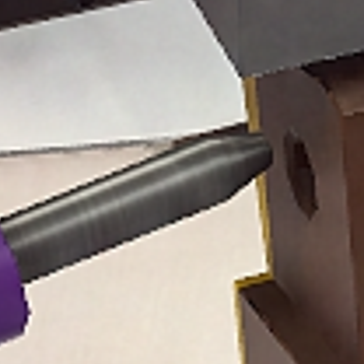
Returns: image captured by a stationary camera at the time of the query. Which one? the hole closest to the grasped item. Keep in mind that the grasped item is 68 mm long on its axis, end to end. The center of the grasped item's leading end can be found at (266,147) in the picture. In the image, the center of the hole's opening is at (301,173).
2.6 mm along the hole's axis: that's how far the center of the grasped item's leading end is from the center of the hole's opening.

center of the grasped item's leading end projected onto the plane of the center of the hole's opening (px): (291,141)
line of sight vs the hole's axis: 74°

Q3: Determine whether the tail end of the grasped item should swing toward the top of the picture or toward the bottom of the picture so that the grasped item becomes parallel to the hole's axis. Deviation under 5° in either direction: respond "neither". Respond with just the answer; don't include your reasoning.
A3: up
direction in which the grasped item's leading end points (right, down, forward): [0.87, -0.39, 0.29]
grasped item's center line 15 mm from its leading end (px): (132,202)
